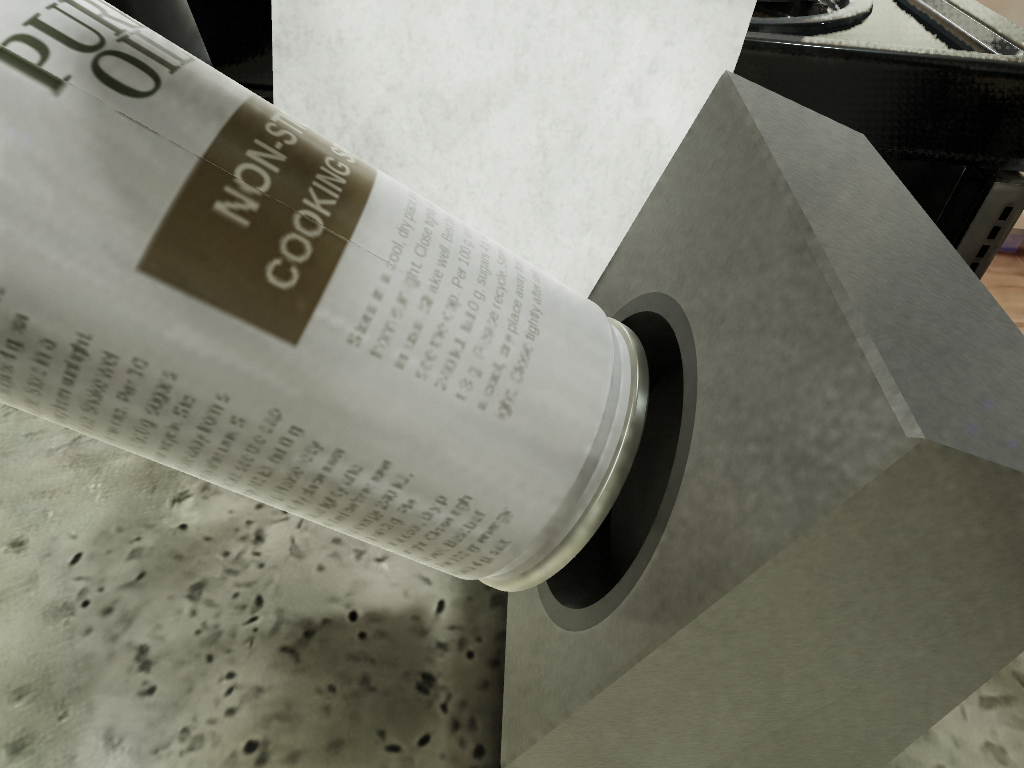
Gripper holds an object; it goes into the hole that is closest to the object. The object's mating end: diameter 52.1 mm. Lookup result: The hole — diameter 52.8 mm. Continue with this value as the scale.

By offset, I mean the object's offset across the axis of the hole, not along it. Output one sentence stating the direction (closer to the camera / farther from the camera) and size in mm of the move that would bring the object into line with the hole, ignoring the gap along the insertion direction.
Move it 3.5 mm closer to the camera.
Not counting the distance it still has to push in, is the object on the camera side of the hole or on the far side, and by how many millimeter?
On the far side, 3.5 mm.
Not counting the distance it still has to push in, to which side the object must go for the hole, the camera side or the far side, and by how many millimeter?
To the camera side, 3.5 mm.
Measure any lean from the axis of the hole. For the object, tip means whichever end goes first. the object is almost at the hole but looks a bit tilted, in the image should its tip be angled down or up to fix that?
its tip should be angled up.
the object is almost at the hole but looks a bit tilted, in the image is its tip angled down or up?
its tip is angled down.
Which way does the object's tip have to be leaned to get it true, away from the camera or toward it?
Toward
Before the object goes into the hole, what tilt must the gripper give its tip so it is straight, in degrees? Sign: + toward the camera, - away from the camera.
+9°
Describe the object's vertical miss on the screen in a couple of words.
Too far down
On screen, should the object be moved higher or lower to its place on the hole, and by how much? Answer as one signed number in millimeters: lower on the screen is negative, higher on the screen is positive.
+1.7 mm
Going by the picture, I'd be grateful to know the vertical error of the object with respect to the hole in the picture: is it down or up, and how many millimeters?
Down, 1.7 mm
